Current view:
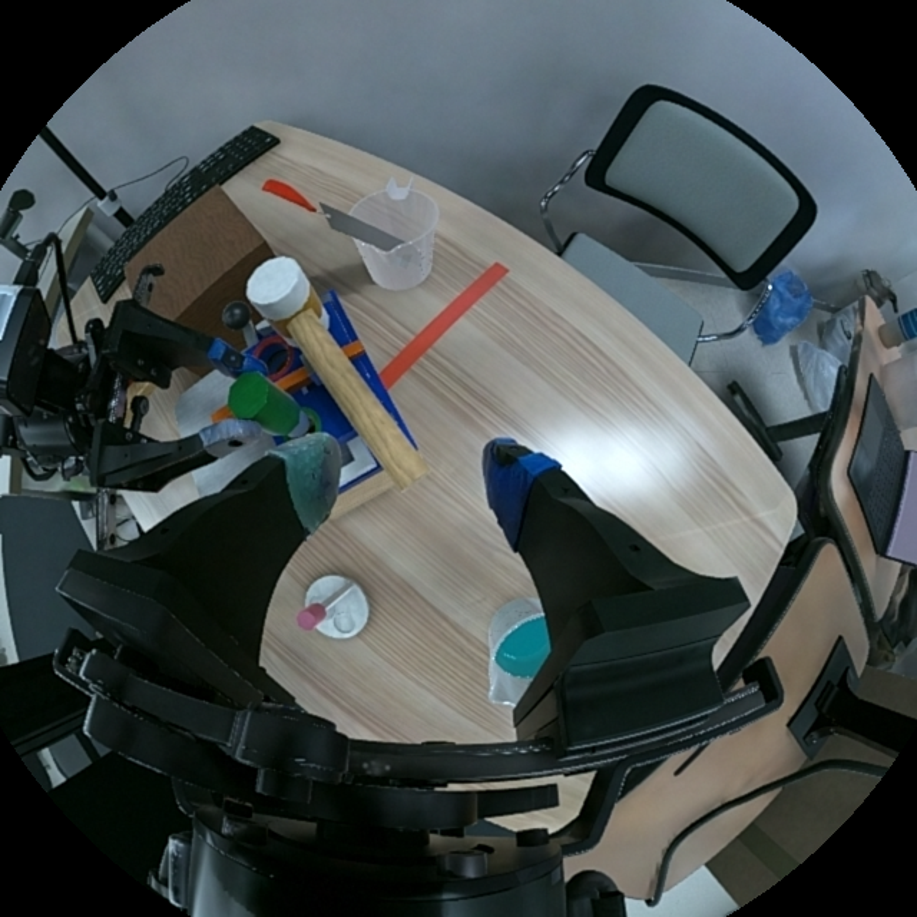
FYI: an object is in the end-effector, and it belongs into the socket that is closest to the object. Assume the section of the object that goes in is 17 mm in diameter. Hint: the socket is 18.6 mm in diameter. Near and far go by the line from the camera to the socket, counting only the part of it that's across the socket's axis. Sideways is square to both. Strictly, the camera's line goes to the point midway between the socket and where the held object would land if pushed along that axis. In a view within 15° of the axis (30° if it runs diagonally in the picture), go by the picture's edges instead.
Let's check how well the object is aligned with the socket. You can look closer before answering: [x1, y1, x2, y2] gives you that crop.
[190, 350, 340, 500]
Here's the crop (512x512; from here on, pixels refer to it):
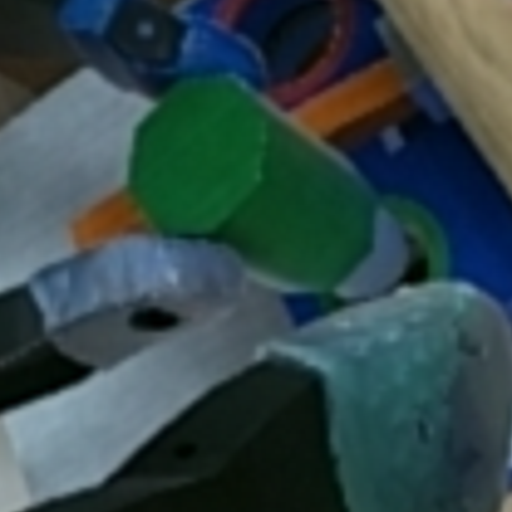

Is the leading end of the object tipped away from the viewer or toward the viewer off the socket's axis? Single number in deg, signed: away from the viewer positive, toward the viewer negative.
-1

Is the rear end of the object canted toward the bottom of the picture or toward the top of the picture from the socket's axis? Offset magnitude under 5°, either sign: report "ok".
ok

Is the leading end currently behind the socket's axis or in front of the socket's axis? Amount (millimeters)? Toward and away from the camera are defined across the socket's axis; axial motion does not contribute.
Behind, 1 mm

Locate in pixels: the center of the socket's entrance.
(379, 268)

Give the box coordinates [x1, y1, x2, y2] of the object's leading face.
[333, 217, 409, 299]

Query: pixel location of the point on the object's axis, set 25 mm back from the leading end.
(312, 223)

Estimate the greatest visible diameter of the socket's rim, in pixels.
110 px

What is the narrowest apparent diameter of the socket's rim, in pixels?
96 px

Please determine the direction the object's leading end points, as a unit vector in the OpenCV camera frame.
[-0.02, 0.14, 0.99]

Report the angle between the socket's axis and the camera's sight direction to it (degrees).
26°

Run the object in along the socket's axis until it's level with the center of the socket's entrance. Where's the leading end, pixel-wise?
(376, 261)
